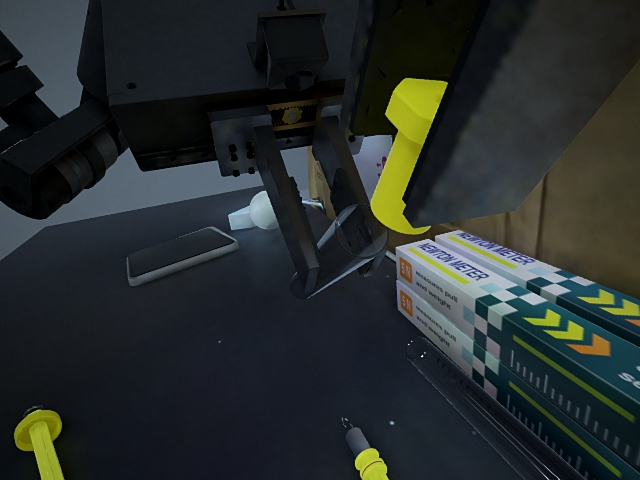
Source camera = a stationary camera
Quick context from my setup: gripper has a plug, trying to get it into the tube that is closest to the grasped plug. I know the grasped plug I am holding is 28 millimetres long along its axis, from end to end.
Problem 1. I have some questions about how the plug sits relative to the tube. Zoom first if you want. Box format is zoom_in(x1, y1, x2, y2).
zoom_in(280, 140, 460, 320)
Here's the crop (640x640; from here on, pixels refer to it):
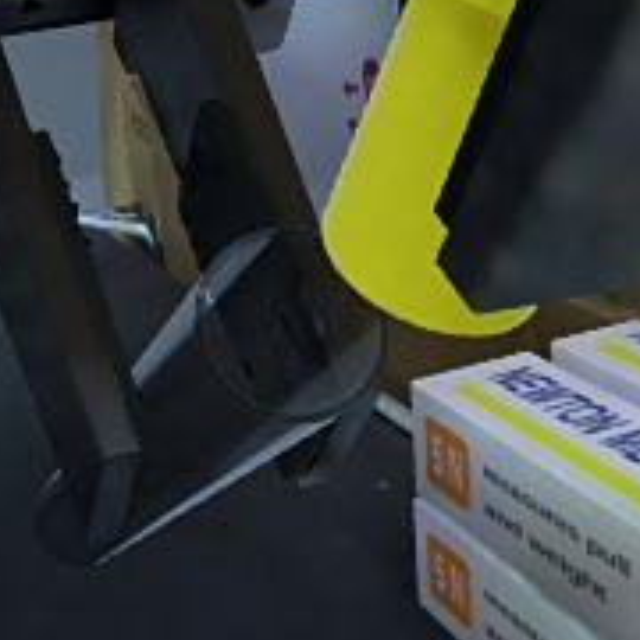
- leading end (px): (429, 258)
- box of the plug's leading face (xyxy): [319, 186, 537, 339]
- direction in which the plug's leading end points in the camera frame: [-0.21, 0.69, 0.69]
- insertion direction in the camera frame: [-0.18, 0.25, 0.95]
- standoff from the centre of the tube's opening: 28.3 mm
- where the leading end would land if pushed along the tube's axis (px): (306, 357)
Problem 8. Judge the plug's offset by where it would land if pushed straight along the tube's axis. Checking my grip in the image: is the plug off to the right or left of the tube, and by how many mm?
Right, 1.0 mm
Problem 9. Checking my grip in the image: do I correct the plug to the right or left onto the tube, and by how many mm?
Left, 1.0 mm
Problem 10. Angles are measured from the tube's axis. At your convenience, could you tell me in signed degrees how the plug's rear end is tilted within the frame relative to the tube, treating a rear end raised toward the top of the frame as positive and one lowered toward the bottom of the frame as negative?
+30.0°
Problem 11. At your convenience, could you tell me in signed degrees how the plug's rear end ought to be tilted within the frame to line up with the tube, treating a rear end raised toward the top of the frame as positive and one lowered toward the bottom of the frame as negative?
-30.0°
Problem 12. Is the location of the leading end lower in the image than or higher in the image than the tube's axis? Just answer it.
lower
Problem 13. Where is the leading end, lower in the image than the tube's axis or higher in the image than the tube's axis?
lower
